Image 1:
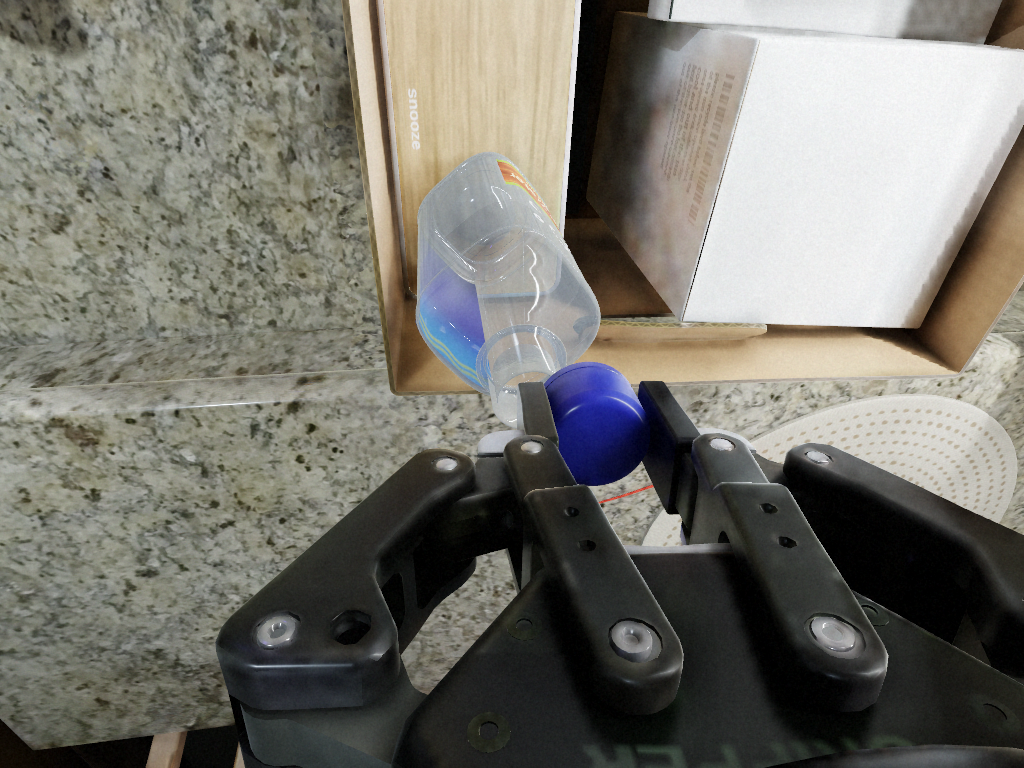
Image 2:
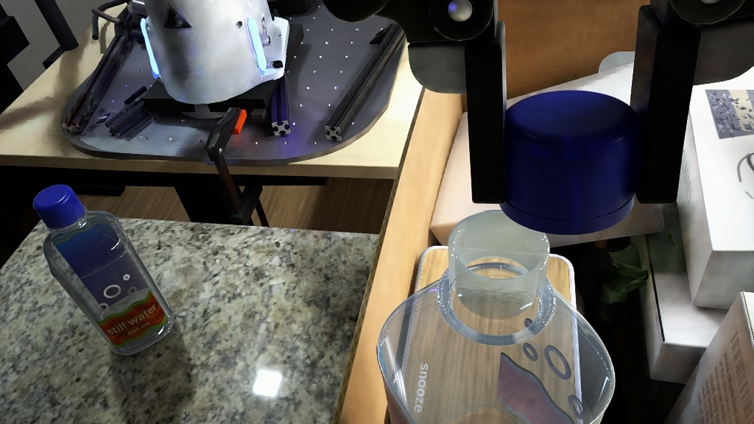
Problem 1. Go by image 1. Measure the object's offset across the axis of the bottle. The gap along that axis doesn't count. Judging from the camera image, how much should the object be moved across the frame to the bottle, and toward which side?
15.4 mm toward the left
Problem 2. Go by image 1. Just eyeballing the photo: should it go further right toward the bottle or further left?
It should go further left.
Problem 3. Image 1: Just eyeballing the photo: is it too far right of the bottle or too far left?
It's too far right.
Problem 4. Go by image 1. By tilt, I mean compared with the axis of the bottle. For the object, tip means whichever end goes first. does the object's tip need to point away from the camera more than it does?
no
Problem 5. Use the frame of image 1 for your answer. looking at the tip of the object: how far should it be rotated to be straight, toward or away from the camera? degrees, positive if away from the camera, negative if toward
-12°
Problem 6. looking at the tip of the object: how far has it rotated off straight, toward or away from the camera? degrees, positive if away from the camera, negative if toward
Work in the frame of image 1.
+12°
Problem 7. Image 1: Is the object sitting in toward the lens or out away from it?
in
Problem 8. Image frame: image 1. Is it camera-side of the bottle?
Yes.
